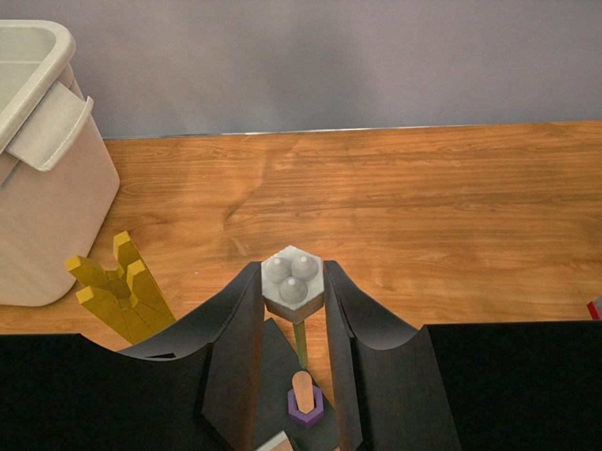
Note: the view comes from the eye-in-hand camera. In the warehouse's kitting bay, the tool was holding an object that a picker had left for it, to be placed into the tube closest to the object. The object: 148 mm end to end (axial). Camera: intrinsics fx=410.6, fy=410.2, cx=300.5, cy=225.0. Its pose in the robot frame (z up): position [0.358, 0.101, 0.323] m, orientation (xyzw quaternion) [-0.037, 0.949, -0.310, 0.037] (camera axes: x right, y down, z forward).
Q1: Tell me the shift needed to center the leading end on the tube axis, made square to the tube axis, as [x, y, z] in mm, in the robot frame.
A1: [2.2, 2.8, 0.0]
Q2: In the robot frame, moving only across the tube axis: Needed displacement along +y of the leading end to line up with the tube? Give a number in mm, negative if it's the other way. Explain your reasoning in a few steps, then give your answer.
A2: Move right ≈ -2.8 mm, along [-0.97, -0.24, 0.00]
Move to the far side ≈ -2.2 mm, along [0.24, -0.97, 0.00]
y: -2.8 × -0.24 + -2.2 × -0.97 = 2.8 mm
=> 2.8
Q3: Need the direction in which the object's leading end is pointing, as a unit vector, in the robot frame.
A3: [0.03, -0.12, -0.99]
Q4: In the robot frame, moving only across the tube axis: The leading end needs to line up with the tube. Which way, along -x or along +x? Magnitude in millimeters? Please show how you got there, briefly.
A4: Move right ≈ -2.8 mm, along [-0.97, -0.24, 0.00]
Move to the far side ≈ -2.2 mm, along [0.24, -0.97, 0.00]
x: -2.8 × -0.97 + -2.2 × 0.24 = 2.2 mm
=> +x, 2.2 mm
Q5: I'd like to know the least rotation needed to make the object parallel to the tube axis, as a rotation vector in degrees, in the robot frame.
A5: [7, 1, 0]
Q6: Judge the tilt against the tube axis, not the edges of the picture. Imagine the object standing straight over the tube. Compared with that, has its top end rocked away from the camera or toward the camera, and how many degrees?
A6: Toward the camera, 7 degrees.
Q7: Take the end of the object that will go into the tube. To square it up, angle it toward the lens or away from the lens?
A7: Toward the lens
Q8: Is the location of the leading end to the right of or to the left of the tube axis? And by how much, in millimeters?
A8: Right, 2.8 mm
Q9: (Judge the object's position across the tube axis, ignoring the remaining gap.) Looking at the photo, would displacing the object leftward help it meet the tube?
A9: Yes
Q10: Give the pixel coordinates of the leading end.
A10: (304, 365)
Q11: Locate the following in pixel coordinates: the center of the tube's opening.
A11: (301, 380)
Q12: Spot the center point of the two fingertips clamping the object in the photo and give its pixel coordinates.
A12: (293, 257)
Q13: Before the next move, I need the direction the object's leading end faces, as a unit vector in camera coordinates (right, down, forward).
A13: [0.03, 0.49, 0.87]
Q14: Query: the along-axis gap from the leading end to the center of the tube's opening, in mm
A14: 24.0 mm
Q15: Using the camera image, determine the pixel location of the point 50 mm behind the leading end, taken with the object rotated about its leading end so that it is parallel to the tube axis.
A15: (300, 334)
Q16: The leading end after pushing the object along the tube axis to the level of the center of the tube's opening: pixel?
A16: (305, 376)
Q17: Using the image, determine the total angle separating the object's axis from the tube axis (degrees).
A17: 7°
